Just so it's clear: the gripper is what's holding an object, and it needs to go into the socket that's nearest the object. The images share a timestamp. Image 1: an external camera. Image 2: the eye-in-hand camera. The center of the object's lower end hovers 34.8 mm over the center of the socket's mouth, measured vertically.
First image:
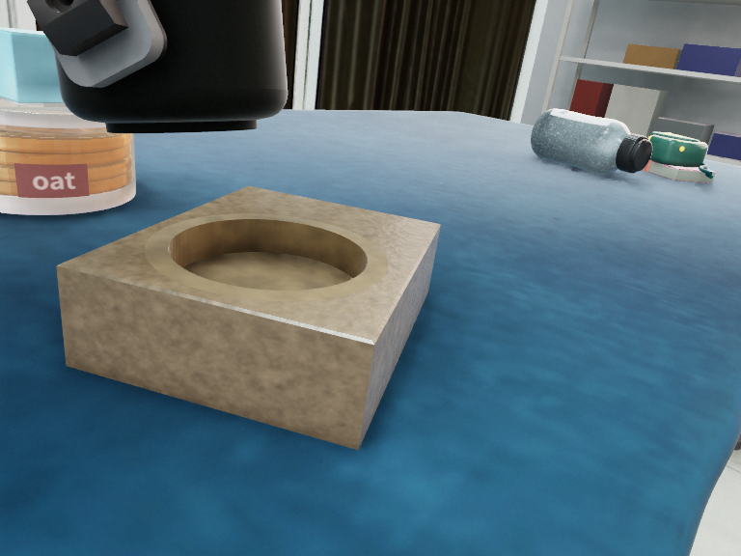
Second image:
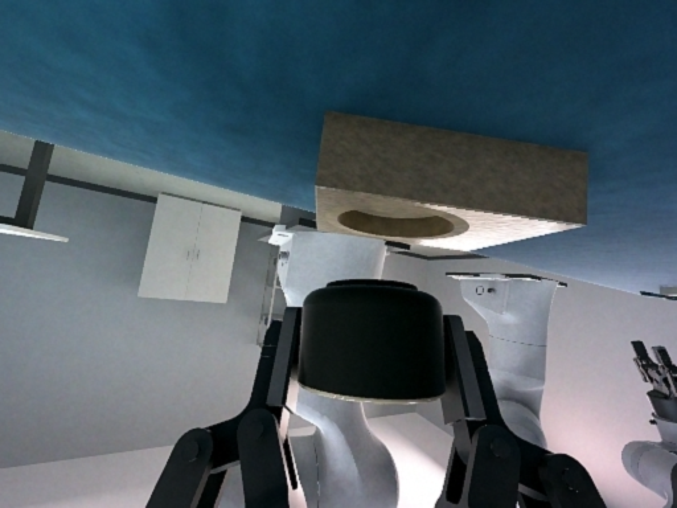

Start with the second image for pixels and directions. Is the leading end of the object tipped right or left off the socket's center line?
left
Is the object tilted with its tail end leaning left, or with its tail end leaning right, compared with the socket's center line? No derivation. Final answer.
right
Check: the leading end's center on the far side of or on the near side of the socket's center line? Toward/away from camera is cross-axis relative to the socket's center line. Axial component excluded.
near side
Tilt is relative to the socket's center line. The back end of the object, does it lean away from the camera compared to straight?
No
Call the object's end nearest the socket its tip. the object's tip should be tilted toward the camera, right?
yes
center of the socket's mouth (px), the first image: (271, 249)
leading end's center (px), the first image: (184, 130)
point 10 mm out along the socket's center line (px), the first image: (273, 219)
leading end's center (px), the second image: (370, 287)
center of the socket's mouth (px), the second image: (393, 225)
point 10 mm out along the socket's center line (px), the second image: (391, 243)
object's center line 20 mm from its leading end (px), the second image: (370, 334)
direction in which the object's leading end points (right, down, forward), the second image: [0.05, -0.96, 0.27]
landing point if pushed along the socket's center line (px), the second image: (379, 211)
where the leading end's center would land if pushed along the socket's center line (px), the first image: (184, 246)
